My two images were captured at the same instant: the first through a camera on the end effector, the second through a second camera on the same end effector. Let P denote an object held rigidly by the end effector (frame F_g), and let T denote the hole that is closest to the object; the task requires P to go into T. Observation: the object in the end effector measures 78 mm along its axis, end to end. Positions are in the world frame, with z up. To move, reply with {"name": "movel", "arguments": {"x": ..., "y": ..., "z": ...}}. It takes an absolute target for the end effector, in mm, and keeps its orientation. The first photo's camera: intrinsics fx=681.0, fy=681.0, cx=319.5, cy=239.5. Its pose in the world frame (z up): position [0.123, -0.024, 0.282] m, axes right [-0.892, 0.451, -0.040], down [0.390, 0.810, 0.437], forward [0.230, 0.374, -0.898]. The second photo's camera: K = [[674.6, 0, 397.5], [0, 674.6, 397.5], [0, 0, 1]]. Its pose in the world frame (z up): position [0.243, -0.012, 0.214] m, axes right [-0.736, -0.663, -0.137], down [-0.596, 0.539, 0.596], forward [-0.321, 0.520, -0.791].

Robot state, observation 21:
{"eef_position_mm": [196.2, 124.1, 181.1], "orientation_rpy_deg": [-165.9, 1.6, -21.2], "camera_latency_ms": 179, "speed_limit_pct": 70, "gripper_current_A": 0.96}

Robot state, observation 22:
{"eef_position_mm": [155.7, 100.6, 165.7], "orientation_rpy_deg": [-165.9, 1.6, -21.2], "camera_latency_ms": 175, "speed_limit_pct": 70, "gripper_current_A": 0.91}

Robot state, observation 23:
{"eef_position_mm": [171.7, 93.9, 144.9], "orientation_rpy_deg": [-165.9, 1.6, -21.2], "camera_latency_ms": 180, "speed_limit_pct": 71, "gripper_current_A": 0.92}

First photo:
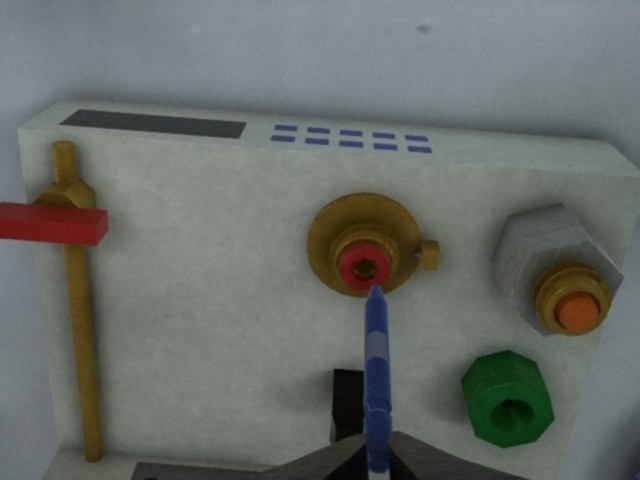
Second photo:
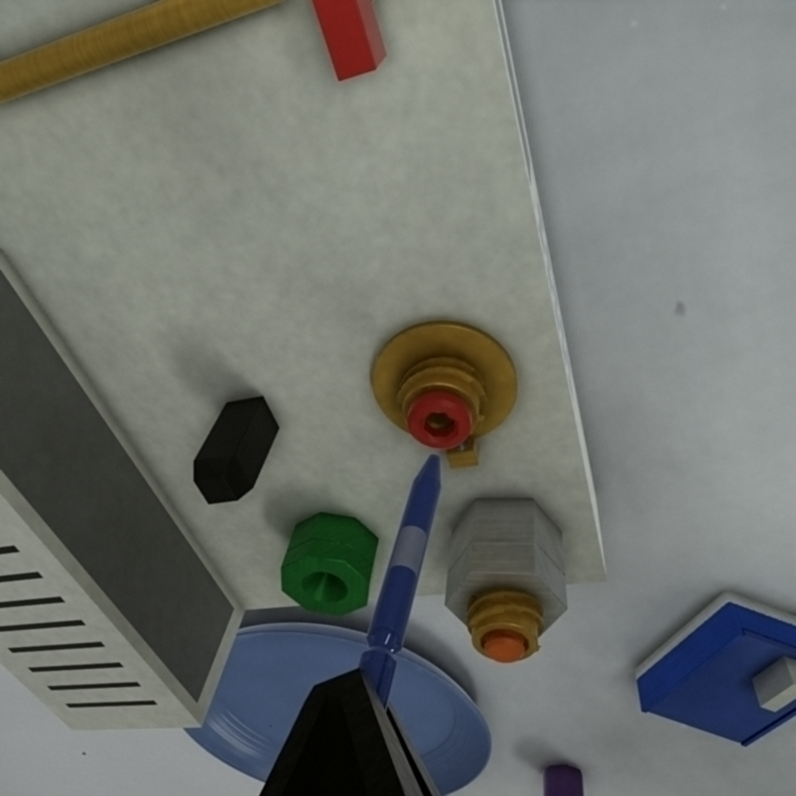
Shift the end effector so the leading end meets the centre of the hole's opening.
{"name": "movel", "arguments": {"x": 174.3, "y": 90.7, "z": 136.6}}
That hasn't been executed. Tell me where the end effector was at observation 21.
[196.2, 124.1, 181.1]
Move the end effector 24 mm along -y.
{"name": "movel", "arguments": {"x": 171.7, "y": 69.9, "z": 144.9}}
